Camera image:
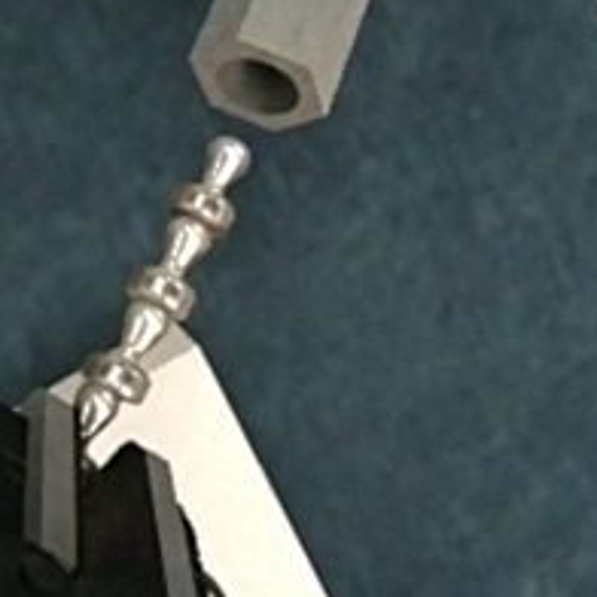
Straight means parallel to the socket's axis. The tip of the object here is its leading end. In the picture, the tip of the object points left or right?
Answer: right

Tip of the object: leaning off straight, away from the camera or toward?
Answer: Toward

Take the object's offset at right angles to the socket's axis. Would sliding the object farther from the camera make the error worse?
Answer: Yes

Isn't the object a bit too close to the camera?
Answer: No
